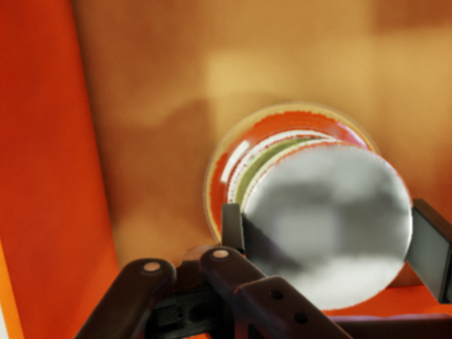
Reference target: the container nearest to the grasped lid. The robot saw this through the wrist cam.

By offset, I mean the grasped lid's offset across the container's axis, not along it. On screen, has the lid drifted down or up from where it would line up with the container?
Down
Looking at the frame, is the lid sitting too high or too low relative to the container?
Too low
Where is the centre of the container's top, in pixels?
(303, 209)
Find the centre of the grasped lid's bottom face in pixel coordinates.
(321, 221)
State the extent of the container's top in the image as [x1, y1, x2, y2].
[229, 135, 378, 278]
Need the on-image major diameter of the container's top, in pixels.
150
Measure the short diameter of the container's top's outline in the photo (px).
143
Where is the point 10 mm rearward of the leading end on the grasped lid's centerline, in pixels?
(326, 227)
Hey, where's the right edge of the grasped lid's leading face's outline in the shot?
(403, 221)
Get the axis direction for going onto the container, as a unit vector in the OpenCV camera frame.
[0.02, -0.22, 0.98]
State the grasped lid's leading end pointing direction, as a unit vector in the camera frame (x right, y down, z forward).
[0.01, -0.19, 0.98]
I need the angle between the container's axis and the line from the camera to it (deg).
15
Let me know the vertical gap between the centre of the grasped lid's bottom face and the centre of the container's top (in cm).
0.27
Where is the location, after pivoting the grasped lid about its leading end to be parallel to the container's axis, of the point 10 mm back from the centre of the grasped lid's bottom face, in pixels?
(326, 228)
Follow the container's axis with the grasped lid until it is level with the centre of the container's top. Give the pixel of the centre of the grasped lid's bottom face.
(320, 220)
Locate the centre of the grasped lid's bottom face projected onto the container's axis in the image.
(304, 211)
